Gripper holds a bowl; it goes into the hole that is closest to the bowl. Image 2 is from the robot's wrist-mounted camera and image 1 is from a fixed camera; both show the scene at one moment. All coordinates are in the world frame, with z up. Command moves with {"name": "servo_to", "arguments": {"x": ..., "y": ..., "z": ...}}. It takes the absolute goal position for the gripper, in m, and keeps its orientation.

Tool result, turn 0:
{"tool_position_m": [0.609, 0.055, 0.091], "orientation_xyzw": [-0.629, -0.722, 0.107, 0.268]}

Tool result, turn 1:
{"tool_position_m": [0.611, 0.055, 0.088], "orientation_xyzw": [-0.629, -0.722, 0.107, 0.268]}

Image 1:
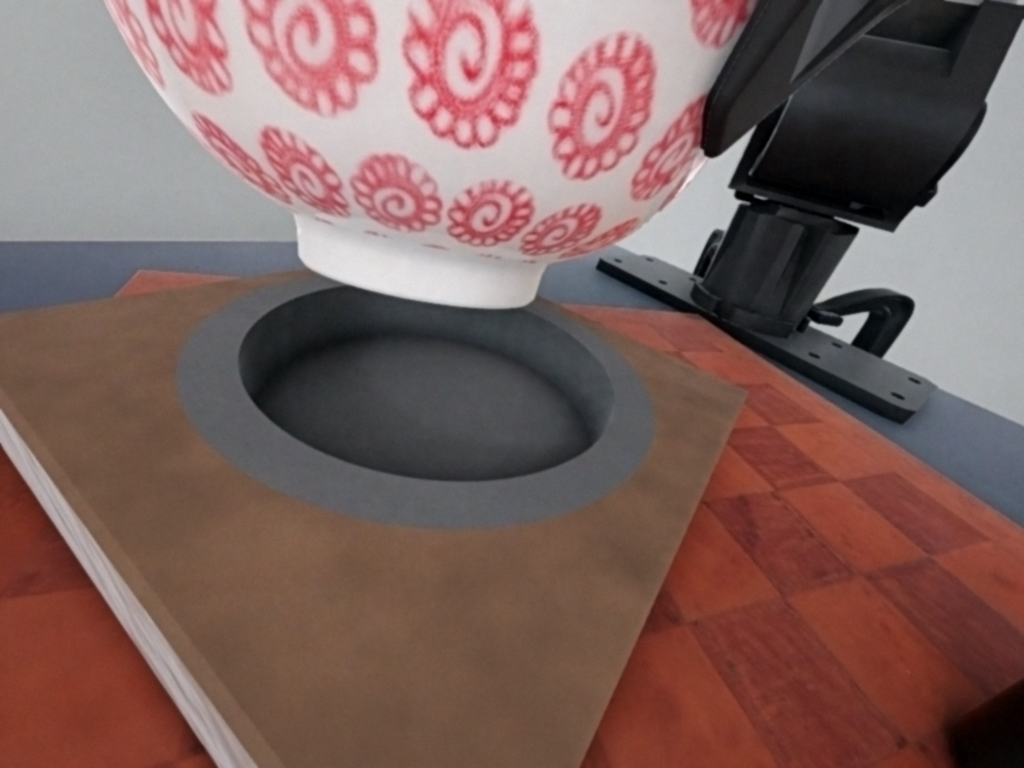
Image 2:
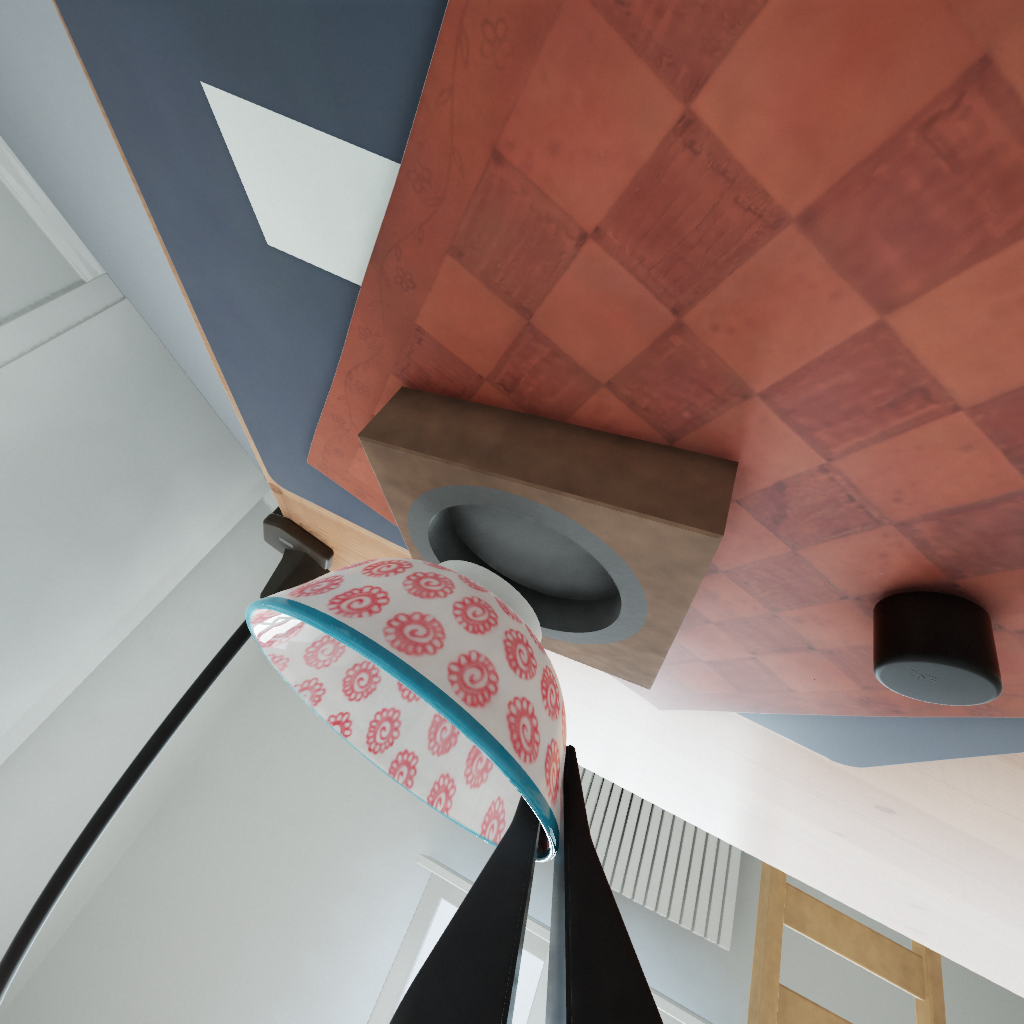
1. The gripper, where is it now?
[0.611, 0.055, 0.088]

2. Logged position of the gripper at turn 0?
[0.609, 0.055, 0.091]

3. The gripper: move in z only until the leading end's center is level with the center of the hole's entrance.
{"name": "servo_to", "arguments": {"x": 0.611, "y": 0.055, "z": 0.072}}

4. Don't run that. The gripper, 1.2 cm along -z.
{"name": "servo_to", "arguments": {"x": 0.611, "y": 0.055, "z": 0.076}}
